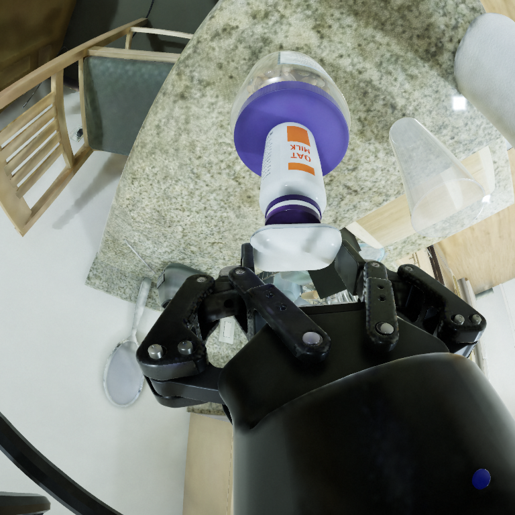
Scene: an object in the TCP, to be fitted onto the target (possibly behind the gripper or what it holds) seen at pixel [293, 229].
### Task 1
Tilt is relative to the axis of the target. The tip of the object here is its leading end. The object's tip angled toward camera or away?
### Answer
toward
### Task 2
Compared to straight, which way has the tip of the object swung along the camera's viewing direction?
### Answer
Toward the camera
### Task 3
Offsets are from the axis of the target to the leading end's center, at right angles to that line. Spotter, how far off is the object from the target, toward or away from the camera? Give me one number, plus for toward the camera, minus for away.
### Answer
-5.0 mm
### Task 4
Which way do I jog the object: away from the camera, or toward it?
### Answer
toward
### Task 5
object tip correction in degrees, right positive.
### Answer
5
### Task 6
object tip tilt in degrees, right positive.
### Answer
-5
